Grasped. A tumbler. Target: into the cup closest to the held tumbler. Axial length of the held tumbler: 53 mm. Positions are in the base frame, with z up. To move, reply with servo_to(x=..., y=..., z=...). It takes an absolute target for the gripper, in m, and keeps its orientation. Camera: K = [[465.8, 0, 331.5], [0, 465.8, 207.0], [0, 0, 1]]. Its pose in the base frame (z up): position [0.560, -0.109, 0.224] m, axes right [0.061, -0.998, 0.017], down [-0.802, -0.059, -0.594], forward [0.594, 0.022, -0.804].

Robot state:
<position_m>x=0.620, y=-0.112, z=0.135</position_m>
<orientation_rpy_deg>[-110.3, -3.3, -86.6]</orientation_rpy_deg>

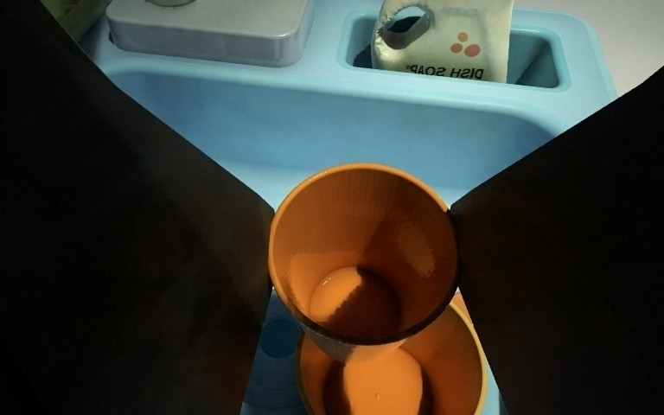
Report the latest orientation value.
[-110.3, -3.3, -86.6]

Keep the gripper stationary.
servo_to(x=0.620, y=-0.112, z=0.135)

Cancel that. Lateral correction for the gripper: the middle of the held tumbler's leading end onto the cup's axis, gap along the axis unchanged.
servo_to(x=0.609, y=-0.124, z=0.135)
